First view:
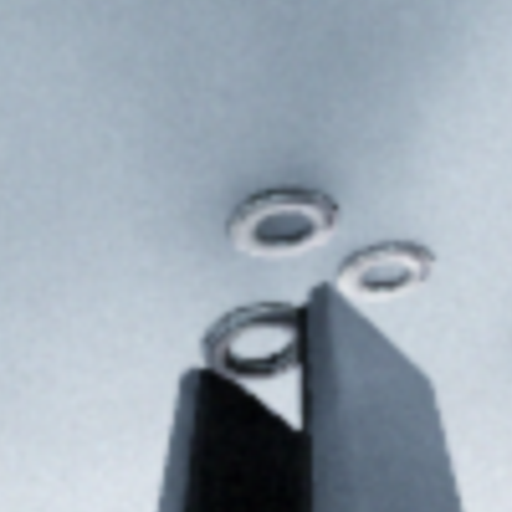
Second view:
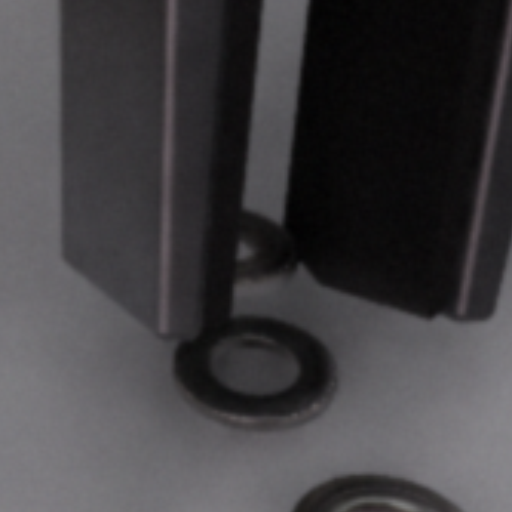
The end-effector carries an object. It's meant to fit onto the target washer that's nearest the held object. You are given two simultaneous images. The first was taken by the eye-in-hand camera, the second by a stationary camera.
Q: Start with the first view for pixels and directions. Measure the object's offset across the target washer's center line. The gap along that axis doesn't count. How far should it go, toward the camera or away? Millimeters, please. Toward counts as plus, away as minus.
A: +3.8 mm

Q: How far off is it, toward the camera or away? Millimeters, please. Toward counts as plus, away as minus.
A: -3.8 mm

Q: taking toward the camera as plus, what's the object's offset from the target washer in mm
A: -3.8 mm

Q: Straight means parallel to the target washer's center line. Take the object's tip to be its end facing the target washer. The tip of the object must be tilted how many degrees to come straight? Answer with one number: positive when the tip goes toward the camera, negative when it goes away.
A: +10°

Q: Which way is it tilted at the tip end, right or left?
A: left

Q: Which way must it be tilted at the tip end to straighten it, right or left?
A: right

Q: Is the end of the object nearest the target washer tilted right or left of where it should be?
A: left

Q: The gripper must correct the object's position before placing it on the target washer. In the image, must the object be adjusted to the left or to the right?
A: To the right
